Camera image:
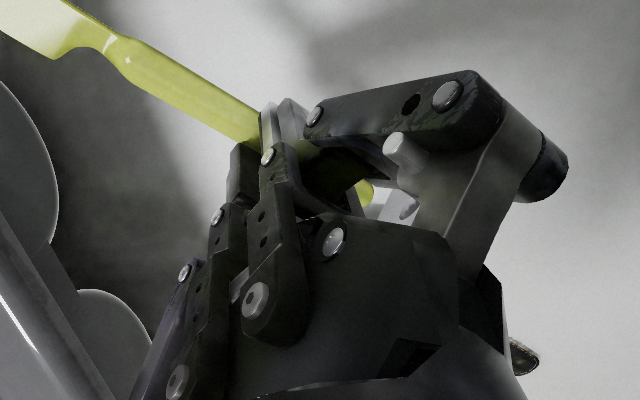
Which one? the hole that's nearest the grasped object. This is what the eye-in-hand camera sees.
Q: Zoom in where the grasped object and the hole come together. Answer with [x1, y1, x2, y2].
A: [340, 180, 450, 290]
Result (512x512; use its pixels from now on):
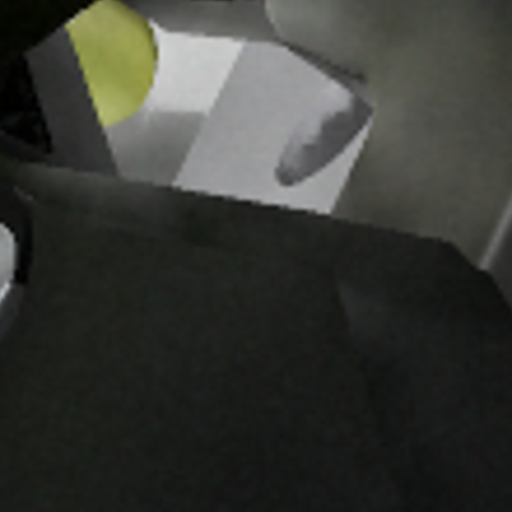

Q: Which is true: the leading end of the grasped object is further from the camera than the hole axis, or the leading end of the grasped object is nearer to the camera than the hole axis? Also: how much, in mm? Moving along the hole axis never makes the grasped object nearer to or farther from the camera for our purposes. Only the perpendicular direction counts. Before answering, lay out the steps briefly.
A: Leading end at (129, 87), hole at (335, 117)
Gap along the axis ≈ 14.4 mm
Pushed straight in, it lands at (252, 155)
Its miss has a component of 52.3 px further from the camera
Scale that way ≈ 6.28 px/mm
Offset = 52.3 / 6.28 = 8.3 mm
So: Further, 8.3 mm

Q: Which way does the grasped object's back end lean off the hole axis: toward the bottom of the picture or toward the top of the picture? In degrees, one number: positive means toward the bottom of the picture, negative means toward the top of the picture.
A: -1

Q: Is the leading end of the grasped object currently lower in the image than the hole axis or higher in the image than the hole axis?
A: Lower

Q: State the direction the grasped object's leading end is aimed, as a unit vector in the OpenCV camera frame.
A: [0.77, 0.43, 0.48]

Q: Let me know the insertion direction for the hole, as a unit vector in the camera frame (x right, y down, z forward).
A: [0.81, 0.43, 0.41]
